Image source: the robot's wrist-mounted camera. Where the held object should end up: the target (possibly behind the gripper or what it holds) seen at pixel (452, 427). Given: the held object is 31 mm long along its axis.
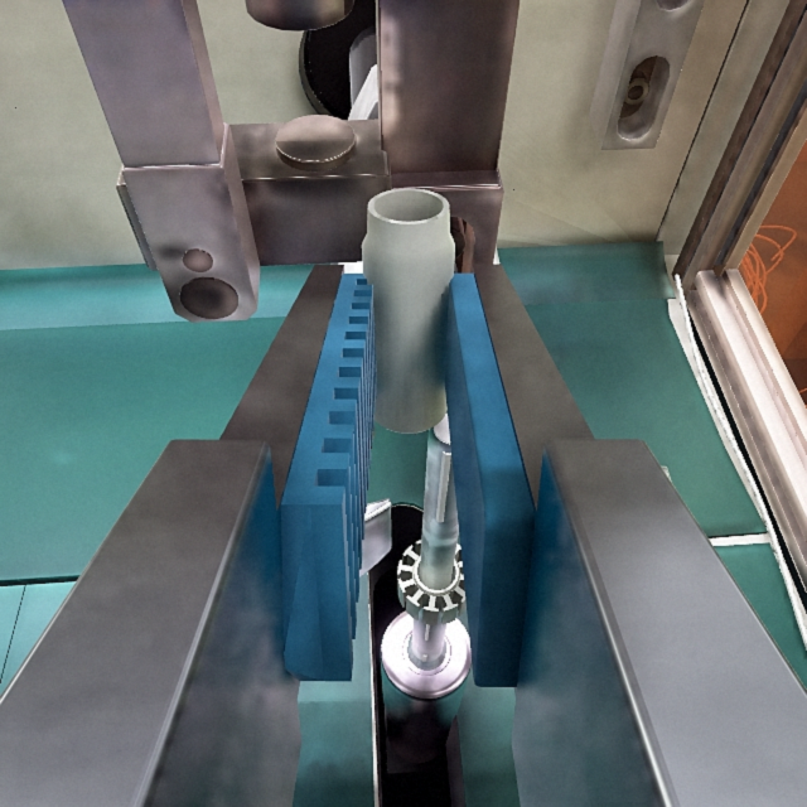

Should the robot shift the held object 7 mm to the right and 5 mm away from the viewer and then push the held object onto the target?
No. Swing the held object's back end 14° toward the viewer, pivoting on its leading end. Then make that move, and slide it straight on.
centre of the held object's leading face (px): [408, 408]
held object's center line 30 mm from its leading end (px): [408, 209]
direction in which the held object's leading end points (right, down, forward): [0.00, 0.76, 0.65]
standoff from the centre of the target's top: 12 mm
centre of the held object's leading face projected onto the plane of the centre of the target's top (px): [407, 451]
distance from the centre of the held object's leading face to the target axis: 8 mm
